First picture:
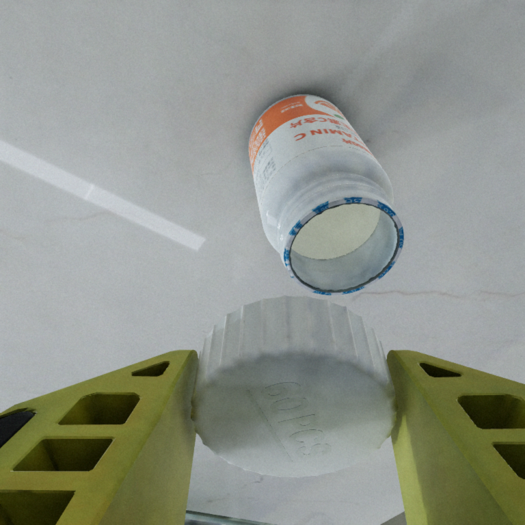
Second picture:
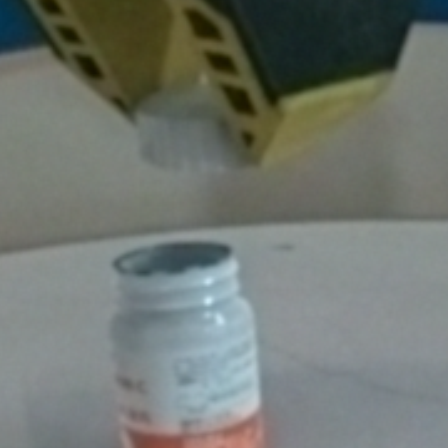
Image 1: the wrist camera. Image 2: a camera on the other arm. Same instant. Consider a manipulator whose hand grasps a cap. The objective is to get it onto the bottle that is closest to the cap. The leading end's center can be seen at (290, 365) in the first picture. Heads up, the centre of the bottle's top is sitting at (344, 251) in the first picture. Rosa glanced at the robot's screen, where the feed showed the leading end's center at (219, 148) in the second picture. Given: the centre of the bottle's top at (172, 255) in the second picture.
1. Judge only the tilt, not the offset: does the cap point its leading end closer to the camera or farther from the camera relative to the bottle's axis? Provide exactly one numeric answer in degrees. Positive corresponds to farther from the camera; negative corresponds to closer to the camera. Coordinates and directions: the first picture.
7

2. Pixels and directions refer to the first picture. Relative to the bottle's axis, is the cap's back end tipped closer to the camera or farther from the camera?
closer

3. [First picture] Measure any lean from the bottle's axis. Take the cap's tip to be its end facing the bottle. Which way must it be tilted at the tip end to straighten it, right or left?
left
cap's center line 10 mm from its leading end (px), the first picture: (292, 402)
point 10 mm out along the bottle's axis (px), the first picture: (354, 273)
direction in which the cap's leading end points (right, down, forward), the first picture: [0.02, -0.56, 0.83]
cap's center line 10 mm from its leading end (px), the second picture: (217, 115)
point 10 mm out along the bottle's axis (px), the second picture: (169, 225)
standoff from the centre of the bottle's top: 0.0351 m
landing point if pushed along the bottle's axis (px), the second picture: (229, 263)
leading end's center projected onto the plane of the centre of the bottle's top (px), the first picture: (271, 268)

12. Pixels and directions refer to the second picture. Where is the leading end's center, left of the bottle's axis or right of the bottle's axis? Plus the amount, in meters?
0.0157 m right

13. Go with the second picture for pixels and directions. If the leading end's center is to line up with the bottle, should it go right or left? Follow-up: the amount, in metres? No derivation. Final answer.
0.0157 m left
